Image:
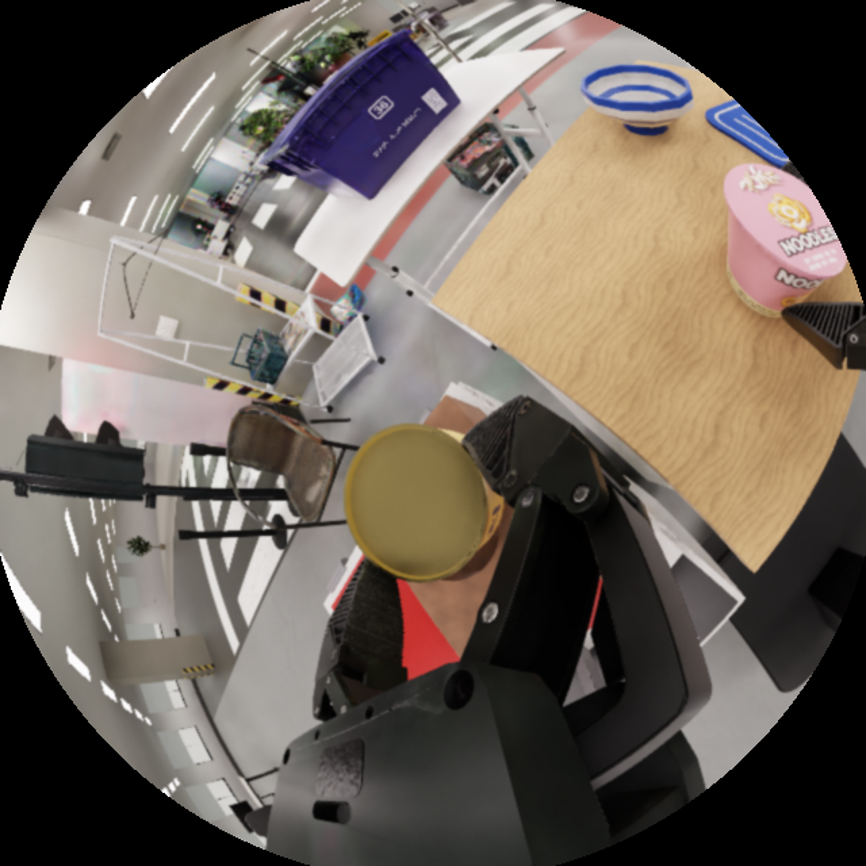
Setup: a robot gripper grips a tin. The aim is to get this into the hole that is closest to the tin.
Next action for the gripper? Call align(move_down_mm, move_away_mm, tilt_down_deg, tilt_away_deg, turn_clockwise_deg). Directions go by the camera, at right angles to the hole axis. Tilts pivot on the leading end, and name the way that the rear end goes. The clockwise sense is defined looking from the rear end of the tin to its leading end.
align(15.7, 8.6, -6, 11, 0)
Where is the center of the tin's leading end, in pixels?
(440, 495)
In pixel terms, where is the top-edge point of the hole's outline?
(435, 461)
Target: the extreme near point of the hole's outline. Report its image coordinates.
(499, 514)
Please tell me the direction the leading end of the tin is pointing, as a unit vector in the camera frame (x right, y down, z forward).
[0.40, 0.07, 0.91]
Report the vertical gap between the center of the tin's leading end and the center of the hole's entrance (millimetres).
11.7
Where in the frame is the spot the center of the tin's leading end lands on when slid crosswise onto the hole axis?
(432, 524)
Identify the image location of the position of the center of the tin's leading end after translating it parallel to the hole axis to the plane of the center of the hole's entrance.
(451, 494)
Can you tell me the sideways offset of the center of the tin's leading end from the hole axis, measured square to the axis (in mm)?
17.9
